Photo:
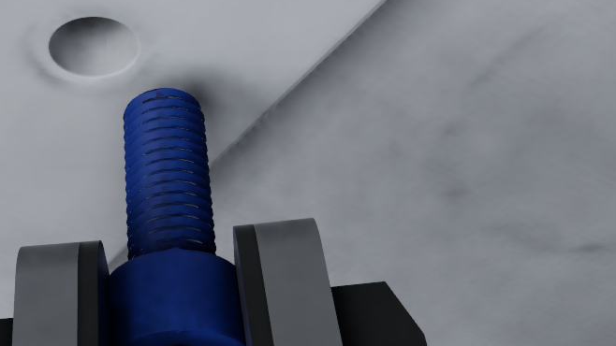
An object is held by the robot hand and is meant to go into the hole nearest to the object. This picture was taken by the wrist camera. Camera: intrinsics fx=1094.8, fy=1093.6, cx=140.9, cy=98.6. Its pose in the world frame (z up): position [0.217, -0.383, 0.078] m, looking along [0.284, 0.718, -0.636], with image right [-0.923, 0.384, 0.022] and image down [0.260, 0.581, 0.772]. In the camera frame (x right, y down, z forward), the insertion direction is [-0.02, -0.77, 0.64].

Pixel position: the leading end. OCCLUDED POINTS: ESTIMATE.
(163, 114)
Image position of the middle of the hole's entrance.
(94, 49)
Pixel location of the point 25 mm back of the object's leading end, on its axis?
(177, 335)
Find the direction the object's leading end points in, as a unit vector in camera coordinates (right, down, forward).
[-0.03, -0.76, 0.65]
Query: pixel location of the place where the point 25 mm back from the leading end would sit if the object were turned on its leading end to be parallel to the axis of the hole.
(173, 337)
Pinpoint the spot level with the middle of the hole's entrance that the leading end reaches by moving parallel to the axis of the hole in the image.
(161, 74)
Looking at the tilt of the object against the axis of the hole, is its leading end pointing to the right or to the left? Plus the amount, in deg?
Left, 1 degree
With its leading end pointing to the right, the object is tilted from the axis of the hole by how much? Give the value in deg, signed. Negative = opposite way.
-1
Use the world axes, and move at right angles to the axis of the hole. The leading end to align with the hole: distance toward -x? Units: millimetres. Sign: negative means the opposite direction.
-5
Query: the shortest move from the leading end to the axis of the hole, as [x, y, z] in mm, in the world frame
[4.8, -6.5, 0.0]
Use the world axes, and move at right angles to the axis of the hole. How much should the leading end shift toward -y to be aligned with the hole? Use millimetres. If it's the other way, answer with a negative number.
6
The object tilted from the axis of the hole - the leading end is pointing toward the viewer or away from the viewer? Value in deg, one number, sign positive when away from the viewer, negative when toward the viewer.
1
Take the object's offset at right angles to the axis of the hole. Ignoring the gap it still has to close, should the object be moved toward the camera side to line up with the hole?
Yes
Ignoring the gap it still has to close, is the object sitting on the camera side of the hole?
No
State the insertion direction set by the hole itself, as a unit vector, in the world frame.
[0.00, 0.00, -1.00]
